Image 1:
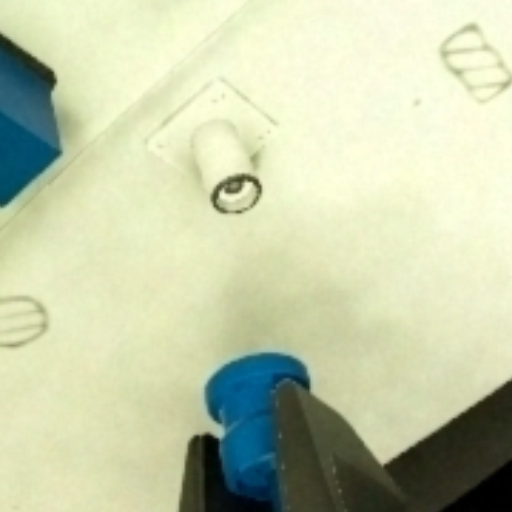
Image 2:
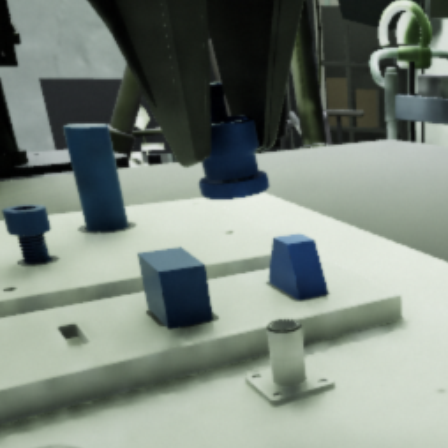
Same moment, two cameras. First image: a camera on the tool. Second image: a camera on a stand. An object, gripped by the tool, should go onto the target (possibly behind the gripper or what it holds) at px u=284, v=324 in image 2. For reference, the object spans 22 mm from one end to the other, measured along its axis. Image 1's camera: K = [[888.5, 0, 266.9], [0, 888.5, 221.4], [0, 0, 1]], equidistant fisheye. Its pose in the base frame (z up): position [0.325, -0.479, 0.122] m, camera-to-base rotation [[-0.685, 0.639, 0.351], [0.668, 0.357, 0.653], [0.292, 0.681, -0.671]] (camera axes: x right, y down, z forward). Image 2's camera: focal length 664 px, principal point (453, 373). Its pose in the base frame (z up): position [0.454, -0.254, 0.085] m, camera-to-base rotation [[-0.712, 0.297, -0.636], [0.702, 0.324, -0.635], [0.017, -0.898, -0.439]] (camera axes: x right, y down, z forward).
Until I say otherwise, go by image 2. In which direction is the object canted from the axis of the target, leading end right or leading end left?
Right
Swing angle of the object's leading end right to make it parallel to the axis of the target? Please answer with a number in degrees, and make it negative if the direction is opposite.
-5
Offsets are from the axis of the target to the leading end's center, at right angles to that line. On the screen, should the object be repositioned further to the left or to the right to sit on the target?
It should be repositioned further to the right.
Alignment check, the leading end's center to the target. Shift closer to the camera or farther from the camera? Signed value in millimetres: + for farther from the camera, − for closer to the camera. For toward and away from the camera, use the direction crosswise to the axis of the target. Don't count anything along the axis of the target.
+1
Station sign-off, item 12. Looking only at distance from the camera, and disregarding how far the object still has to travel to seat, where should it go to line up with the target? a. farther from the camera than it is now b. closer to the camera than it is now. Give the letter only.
a
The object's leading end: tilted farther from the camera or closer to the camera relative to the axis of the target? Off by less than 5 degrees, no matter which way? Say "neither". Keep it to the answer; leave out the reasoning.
neither
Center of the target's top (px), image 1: (237, 196)
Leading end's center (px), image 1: (255, 381)
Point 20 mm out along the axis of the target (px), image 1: (275, 288)
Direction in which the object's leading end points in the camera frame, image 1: [-0.21, -0.73, 0.65]
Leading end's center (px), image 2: (236, 192)
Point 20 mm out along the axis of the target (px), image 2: (275, 244)
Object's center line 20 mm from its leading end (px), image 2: (214, 94)
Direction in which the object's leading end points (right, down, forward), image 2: [0.06, 0.88, 0.48]
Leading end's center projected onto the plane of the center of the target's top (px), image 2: (253, 329)
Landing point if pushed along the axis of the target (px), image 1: (197, 219)
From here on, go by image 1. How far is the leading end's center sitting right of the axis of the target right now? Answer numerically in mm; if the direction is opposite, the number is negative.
-7
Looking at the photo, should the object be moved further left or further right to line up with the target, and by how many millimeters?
Further right, 7 mm
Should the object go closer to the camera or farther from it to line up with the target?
Closer
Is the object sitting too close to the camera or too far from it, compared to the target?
Too far
